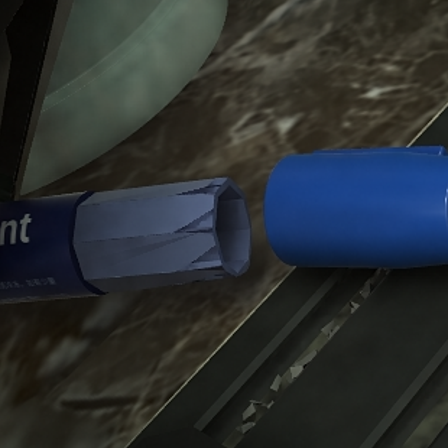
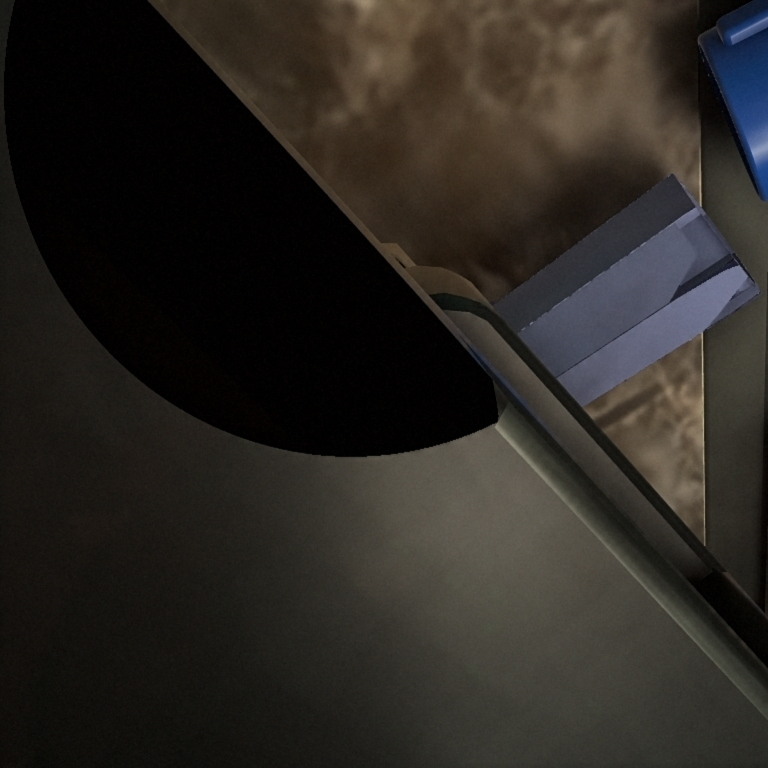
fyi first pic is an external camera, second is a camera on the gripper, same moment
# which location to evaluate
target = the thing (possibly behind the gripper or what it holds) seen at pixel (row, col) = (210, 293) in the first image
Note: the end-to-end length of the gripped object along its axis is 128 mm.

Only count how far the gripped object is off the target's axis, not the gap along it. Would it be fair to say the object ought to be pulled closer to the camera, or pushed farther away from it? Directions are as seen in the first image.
pushed
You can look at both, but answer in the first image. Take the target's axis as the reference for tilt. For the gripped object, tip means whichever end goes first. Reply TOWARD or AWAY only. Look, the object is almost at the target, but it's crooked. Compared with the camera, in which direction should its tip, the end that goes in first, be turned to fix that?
TOWARD
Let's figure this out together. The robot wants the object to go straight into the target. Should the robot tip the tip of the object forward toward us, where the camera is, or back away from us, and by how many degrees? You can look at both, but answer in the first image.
Forward toward us, 12 degrees.
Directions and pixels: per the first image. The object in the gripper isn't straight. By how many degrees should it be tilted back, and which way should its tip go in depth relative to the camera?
12°, tip toward the camera
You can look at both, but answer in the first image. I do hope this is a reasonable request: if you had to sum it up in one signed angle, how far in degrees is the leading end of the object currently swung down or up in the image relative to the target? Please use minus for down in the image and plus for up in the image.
+6°
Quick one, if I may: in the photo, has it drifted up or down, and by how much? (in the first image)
Down, 3 mm
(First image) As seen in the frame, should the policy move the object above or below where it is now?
Above
